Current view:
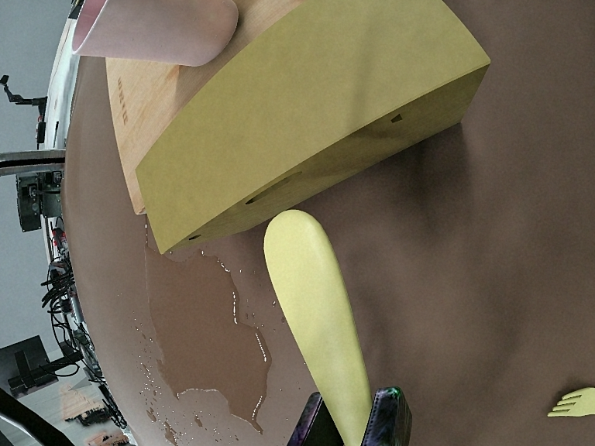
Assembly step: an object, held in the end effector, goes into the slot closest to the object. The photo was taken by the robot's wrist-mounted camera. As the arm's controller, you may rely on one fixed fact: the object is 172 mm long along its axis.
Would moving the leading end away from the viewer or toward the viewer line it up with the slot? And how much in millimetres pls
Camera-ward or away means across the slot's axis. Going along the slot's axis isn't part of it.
Away, 3 mm
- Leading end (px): [282, 212]
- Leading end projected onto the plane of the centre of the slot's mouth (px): [271, 187]
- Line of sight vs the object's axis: 76 deg
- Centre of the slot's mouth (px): [272, 188]
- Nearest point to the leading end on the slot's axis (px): [282, 213]
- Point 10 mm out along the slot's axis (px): [284, 217]
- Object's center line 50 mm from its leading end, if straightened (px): [345, 354]

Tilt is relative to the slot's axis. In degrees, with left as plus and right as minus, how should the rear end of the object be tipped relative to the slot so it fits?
-5°

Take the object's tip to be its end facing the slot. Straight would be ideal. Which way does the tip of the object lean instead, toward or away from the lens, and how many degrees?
Away from the lens, 8°
